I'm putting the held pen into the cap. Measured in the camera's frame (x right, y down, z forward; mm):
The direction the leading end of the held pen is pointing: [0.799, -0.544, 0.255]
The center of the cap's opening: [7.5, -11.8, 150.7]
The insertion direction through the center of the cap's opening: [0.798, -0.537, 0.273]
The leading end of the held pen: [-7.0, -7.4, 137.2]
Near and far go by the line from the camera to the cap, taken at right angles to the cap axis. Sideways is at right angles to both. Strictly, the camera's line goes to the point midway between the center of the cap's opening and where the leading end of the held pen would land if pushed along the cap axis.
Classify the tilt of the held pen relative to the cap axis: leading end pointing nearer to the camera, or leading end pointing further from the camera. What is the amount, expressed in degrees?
nearer, 1.0 degrees

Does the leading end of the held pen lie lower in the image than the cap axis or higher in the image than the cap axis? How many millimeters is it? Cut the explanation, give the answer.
higher, 5.0 mm

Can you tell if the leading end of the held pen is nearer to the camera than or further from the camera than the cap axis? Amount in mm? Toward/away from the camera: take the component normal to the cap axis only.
nearer, 8.8 mm

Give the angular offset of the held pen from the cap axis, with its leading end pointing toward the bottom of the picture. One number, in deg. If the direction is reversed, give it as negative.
-0.4
